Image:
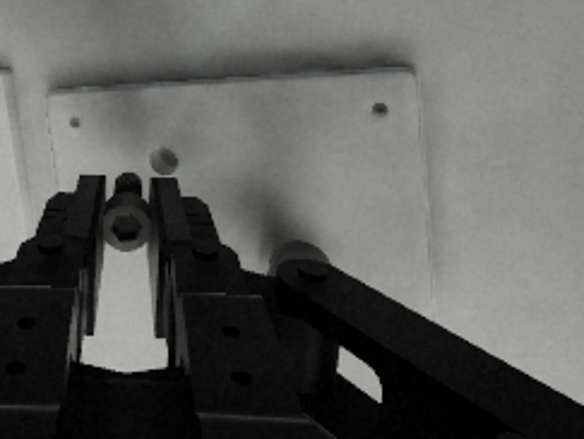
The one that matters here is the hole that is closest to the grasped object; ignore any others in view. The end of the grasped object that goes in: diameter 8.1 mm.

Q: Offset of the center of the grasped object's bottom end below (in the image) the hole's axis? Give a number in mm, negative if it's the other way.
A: 4.2

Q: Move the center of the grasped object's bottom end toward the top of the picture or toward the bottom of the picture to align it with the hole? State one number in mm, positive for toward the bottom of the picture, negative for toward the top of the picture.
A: -4.2

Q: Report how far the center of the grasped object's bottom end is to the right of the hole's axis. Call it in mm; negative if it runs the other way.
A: -6.0

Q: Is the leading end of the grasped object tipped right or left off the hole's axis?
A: Left

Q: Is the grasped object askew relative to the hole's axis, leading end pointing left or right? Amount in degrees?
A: Left, 22°

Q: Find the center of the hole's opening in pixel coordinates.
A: x=163, y=161

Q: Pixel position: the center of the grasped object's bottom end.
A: x=128, y=184

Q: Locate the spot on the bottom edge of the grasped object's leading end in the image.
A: x=128, y=198

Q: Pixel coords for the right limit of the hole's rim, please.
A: x=177, y=163

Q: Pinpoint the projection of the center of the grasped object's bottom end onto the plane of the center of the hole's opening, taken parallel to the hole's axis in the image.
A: x=144, y=171

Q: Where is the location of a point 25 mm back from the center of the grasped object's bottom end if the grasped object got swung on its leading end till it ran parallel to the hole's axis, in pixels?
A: x=89, y=216
